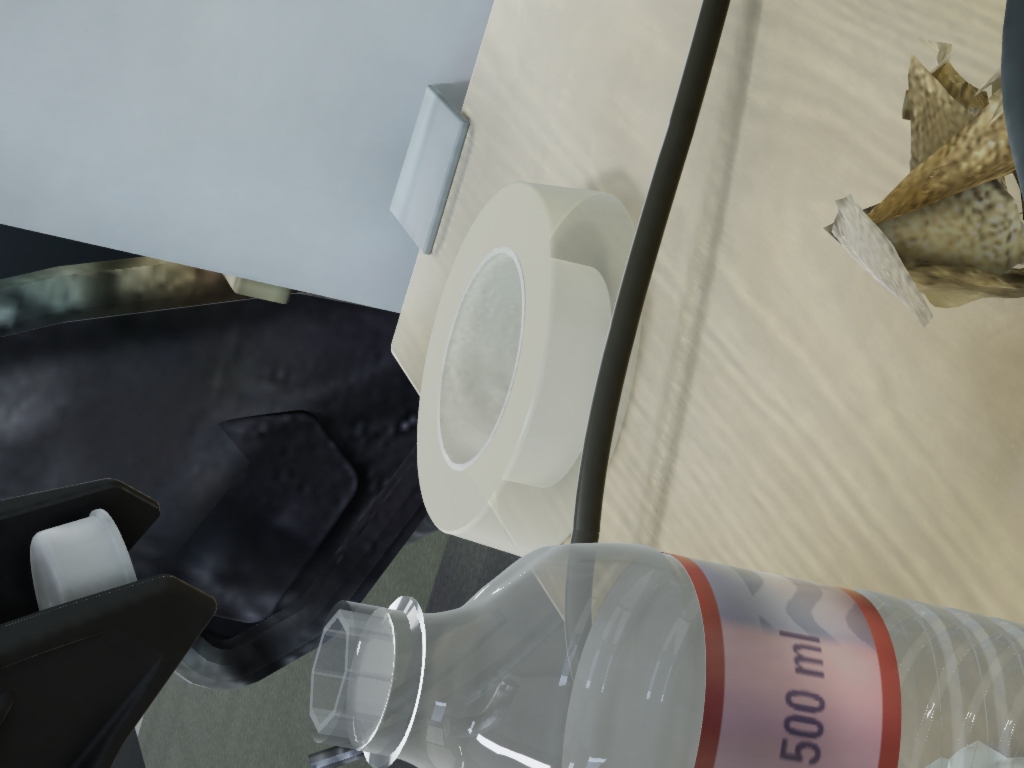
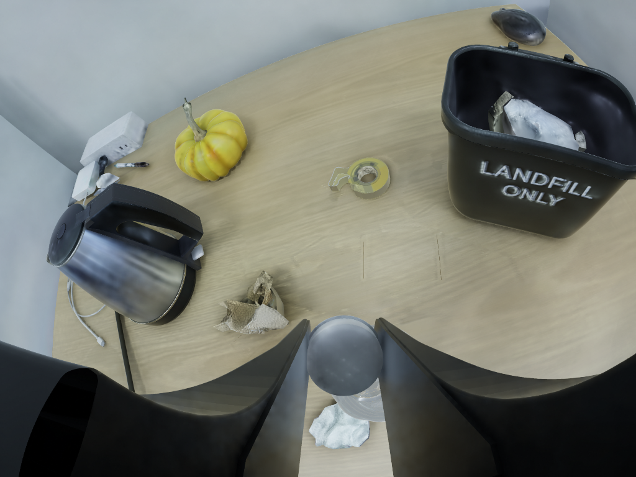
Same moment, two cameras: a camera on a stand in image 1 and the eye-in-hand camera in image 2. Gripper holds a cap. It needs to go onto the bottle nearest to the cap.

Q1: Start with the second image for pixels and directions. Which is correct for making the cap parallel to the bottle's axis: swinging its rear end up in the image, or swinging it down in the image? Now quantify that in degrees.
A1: Up, 20 deg

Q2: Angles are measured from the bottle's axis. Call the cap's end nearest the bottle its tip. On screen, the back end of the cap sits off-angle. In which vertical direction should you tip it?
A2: Up

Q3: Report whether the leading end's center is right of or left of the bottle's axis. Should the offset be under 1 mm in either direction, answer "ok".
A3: Left

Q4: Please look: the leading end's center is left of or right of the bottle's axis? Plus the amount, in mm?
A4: Left, 1.6 mm

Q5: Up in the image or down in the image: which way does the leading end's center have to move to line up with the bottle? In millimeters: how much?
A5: Down, 7.8 mm

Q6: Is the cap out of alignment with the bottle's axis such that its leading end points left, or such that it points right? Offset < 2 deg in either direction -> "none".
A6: Left

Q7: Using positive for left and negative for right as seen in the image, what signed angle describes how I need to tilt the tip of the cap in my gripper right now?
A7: -14°
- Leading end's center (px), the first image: (122, 590)
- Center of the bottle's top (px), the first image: (329, 671)
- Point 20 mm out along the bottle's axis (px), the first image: (219, 651)
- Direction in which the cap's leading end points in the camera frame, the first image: [0.91, -0.24, 0.35]
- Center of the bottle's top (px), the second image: (364, 373)
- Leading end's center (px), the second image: (343, 352)
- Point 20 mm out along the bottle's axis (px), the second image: (357, 372)
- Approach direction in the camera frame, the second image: [0.30, 0.40, 0.87]
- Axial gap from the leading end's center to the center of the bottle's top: 39.3 mm
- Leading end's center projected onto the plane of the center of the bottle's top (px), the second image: (361, 357)
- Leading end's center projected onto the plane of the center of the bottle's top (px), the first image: (341, 629)
